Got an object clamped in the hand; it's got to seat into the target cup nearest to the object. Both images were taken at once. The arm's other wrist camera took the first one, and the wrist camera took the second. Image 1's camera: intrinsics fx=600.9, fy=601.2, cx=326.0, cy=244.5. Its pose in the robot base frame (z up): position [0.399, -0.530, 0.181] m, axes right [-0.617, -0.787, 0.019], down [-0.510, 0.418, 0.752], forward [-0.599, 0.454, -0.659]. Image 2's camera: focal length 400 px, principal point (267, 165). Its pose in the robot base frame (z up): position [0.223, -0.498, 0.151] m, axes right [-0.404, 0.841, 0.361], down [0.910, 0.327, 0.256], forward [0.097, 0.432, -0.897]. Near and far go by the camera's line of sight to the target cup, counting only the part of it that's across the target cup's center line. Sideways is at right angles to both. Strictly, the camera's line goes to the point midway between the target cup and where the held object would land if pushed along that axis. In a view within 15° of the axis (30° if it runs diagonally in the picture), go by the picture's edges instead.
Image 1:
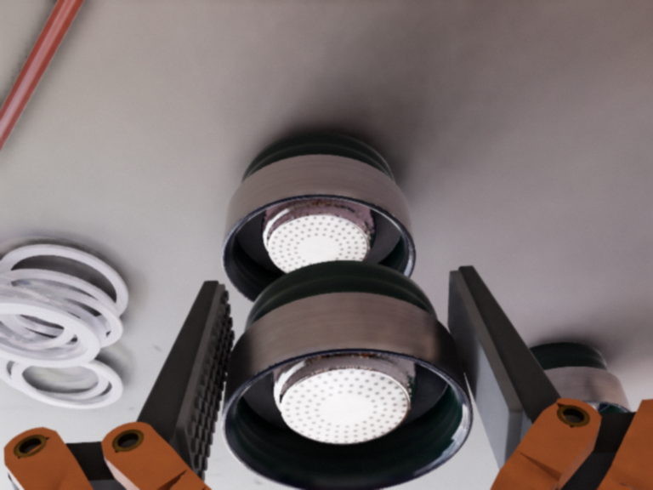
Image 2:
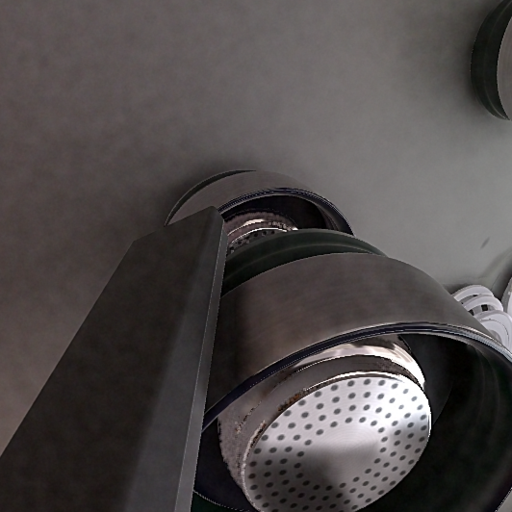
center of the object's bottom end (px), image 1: (341, 328)
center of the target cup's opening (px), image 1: (318, 264)
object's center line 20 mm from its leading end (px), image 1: (344, 380)
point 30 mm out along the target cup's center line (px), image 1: (319, 337)
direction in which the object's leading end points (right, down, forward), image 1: [-0.03, -0.64, 0.77]
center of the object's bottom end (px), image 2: (293, 334)
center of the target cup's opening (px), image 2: (269, 289)
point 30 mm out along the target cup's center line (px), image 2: (313, 353)
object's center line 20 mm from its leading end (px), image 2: (322, 405)
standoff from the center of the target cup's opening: 28.0 mm
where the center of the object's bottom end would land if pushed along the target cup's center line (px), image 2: (256, 277)
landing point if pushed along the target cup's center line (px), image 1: (338, 261)
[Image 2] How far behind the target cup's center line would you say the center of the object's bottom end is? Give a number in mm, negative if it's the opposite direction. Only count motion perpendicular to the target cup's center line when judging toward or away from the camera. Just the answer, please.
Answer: -6.8
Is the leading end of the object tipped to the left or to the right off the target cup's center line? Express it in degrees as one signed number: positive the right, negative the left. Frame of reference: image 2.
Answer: 9
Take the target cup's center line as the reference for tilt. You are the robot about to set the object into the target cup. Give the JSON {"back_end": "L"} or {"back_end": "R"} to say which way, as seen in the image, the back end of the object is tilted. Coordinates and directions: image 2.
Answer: {"back_end": "L"}
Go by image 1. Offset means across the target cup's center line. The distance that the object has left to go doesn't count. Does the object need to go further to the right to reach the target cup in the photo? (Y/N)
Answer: N
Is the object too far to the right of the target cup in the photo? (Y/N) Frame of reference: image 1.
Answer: Y
